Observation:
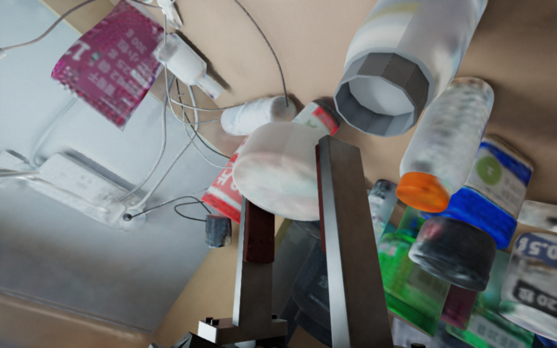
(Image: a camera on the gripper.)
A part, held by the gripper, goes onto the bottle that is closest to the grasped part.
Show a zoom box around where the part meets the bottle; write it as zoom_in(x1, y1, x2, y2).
zoom_in(200, 0, 460, 260)
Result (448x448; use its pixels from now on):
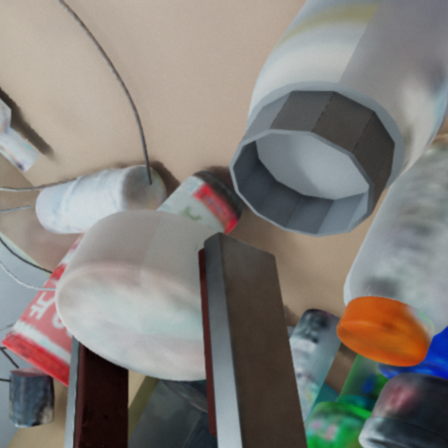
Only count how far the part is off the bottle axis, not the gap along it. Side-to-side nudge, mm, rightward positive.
21 mm
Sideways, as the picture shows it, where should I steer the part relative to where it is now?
Further right
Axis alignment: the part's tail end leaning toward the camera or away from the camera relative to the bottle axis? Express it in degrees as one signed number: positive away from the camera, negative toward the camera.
-16.8
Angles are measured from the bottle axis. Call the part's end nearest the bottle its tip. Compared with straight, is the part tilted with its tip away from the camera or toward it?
It's tilted with its tip away from the camera.
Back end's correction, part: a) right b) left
b
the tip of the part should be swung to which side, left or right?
right
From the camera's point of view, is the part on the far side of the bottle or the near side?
The far side
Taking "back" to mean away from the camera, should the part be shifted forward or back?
forward
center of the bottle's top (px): (296, 189)
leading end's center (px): (163, 277)
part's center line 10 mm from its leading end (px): (153, 304)
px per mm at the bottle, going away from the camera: 2.2
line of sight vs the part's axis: 51.6°
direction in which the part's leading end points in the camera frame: [0.30, -0.77, 0.56]
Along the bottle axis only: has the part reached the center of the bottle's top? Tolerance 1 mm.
no
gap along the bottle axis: 47 mm
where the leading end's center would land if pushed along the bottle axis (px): (236, 161)
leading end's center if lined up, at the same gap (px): (227, 311)
